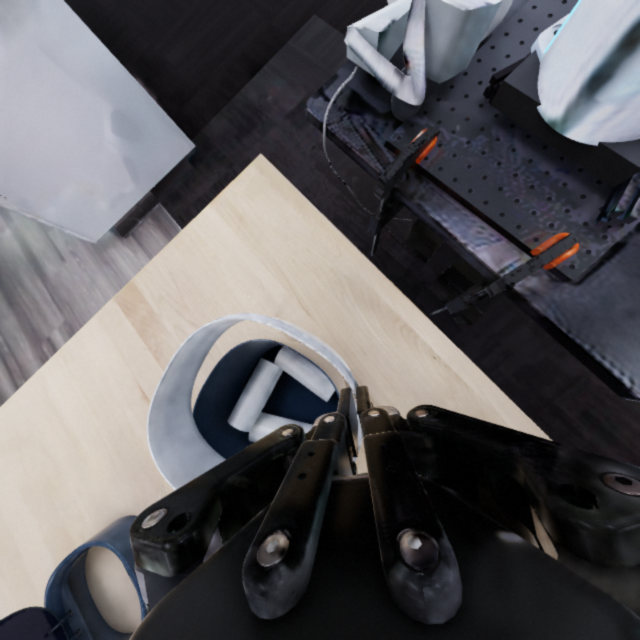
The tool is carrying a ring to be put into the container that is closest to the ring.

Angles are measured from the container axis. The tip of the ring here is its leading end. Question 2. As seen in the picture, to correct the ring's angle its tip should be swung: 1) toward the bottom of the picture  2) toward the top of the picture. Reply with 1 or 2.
1
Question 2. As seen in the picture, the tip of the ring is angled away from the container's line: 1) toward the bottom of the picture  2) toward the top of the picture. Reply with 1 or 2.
2
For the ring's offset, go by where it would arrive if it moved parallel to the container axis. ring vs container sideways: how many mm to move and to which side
15.0 mm, left
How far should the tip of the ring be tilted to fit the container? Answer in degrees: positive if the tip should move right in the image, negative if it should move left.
+2.9°
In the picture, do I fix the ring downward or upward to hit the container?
Fix it downward in the picture.
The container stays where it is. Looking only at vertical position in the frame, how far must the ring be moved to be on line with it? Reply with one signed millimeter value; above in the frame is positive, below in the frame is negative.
-20.9 mm
